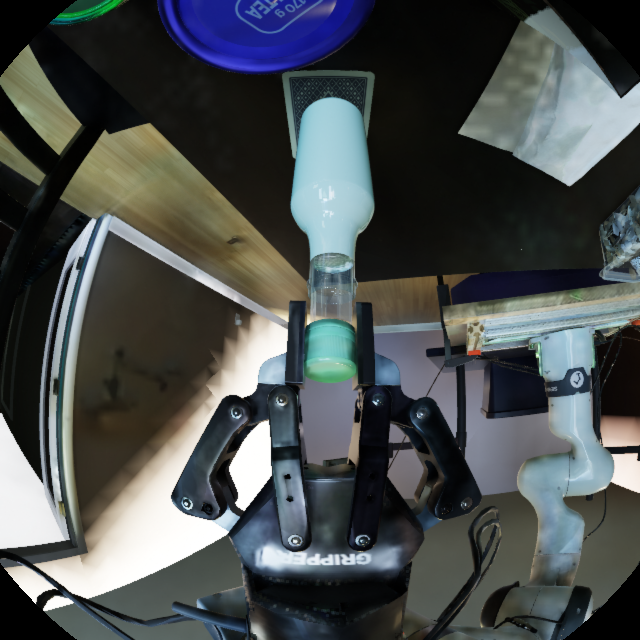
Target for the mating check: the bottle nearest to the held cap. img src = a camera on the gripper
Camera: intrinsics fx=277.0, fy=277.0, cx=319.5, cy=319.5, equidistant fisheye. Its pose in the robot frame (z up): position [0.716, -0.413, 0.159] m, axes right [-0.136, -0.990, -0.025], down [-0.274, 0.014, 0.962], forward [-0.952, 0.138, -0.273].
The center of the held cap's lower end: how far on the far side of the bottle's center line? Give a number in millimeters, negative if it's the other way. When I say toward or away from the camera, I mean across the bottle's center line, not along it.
2.4

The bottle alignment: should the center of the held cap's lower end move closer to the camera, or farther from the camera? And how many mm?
2.4 mm closer

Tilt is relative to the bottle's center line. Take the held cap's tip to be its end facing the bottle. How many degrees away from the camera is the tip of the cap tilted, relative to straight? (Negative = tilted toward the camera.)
19.8°

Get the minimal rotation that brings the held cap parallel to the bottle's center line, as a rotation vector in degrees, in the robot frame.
[-2, -20, 0]

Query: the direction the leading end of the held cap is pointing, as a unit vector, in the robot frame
[-0.34, 0.04, -0.94]

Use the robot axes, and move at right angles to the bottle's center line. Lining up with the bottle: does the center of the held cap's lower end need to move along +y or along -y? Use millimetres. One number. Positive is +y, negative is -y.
-1.0

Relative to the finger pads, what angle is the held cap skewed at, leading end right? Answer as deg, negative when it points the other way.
1.0
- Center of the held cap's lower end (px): [329, 333]
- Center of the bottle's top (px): [331, 323]
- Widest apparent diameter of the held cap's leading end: 54 px
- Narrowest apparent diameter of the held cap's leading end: 29 px
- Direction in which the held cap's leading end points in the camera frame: [0.03, -0.81, 0.58]
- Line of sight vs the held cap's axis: 57.2 deg
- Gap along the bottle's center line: 4.7 mm
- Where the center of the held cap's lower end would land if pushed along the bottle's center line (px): [330, 324]
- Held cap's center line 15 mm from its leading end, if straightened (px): [329, 365]
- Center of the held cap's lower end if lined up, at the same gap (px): [331, 332]
